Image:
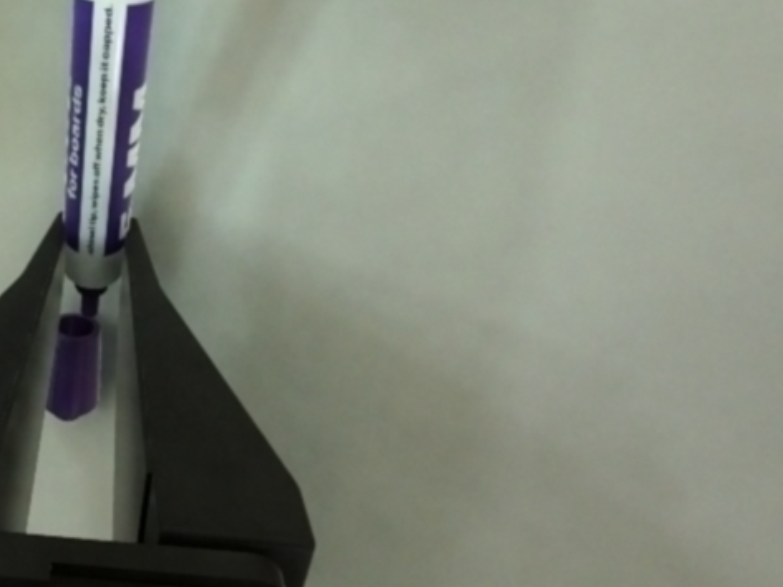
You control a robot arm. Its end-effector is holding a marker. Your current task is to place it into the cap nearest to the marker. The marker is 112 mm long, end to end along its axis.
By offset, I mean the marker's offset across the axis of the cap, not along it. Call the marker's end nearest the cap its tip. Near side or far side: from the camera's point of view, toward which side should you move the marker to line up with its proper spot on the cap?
Far side
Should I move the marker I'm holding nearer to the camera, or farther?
I should move it farther.
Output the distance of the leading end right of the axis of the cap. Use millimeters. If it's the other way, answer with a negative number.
4
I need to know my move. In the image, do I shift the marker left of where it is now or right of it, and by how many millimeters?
Left of it, 4 mm
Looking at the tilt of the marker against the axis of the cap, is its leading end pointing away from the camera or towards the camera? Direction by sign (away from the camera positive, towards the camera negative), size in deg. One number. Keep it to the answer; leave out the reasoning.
19
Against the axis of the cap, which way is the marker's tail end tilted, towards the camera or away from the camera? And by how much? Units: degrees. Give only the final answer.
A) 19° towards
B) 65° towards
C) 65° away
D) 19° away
A
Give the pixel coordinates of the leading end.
(88, 315)
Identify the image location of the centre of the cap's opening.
(75, 326)
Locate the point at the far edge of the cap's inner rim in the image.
(76, 315)
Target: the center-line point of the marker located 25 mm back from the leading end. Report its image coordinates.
(94, 248)
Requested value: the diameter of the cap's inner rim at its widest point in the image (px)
38
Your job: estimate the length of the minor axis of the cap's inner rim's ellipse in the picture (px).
21
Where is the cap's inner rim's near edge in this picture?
(73, 337)
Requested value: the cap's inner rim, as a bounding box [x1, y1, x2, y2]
[55, 315, 94, 337]
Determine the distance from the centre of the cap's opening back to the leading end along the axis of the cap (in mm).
7
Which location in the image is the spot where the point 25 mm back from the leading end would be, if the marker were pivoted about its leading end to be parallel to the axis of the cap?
(97, 230)
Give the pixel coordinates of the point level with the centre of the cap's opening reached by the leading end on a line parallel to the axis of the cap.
(86, 338)
